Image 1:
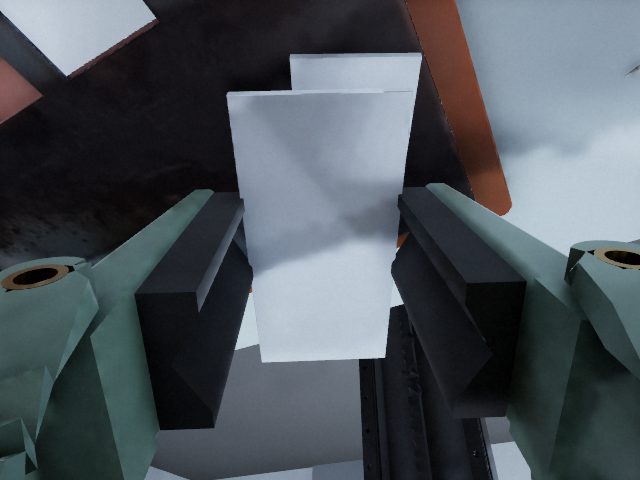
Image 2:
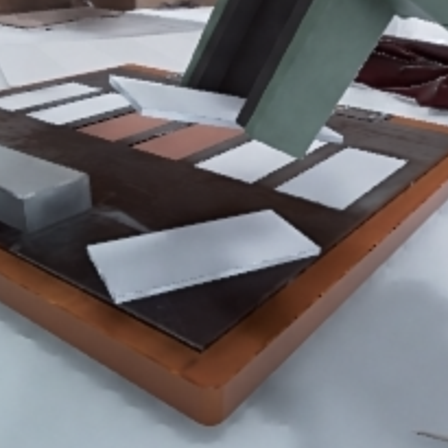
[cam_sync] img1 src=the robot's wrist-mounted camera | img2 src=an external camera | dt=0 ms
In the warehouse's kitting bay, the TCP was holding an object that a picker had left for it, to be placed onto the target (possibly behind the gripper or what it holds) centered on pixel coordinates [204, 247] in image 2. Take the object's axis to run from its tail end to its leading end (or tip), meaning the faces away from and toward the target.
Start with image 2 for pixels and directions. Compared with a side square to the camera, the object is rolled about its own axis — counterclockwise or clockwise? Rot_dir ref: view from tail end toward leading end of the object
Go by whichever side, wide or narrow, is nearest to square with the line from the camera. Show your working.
Across its leading end, its midline runs from [123, 97] to [314, 126]
Square to the camera, that would run from [121, 83] to [332, 142]
So it's rolled about 30° counterclockwise
So: counterclockwise
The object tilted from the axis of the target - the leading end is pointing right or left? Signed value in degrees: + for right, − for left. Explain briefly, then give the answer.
Leading end at [228, 113]
10 mm back along its center line: [235, 85]
If it were straight, that would be at [228, 84]
The difference has a component of 7.2 px right
At about 2.97 px/mm, that's 7.2 / 2.97 = 2.4 mm
Its tail end leans asin(2.4 / 10) = 14° that way, so its leading end points left
So: -14
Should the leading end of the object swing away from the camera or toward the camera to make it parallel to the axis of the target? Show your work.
If it were straight, the object would be seen about 74° from end-on
It's seen about 78° from end-on
Its tail end leans 78 - 74 = 4° away from the camera, so its leading end points toward the camera
So: away
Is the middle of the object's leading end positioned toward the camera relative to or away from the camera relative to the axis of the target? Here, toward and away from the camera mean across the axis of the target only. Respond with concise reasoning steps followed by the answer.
Image 2: leading end at [228, 113], target at [204, 247]
Image 1: leading end at [321, 248], target at [351, 168]
Let g be the gap along the axis, d the offset away from image 2's camera, and s the offset to the right in image 2
s ≈ 7.6 mm
In image 2 it looks 45.7 mm out along the axis: 0.87 g + 0.49 d - 0.01 s = 45.7
In image 1 it looks -7.8 mm across the axis (right is positive): -0.87 d + 0.49 s = -7.8
Solving: g = 45.2 mm, d = 13.2 mm
So: away
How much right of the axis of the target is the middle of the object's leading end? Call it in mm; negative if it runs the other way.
+7.6
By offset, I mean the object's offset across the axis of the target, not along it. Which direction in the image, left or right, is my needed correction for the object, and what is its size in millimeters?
Left, 7.6 mm
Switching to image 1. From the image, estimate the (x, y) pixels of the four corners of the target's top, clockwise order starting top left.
[287, 57], [423, 55], [393, 243], [302, 244]
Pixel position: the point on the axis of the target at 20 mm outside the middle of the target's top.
[352, 211]
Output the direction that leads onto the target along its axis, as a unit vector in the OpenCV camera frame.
[0.02, -0.75, 0.66]
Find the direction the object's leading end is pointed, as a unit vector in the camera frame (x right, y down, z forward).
[-0.04, -0.57, 0.82]
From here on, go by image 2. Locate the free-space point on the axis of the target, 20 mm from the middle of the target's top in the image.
[204, 195]
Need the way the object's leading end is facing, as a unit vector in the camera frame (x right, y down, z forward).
[-0.26, 0.90, 0.36]
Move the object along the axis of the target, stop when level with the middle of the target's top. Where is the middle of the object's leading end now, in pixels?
[225, 230]
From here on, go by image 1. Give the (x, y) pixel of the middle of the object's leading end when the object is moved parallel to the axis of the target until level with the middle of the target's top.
[324, 136]
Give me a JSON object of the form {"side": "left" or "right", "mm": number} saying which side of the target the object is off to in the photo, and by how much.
{"side": "left", "mm": 8.4}
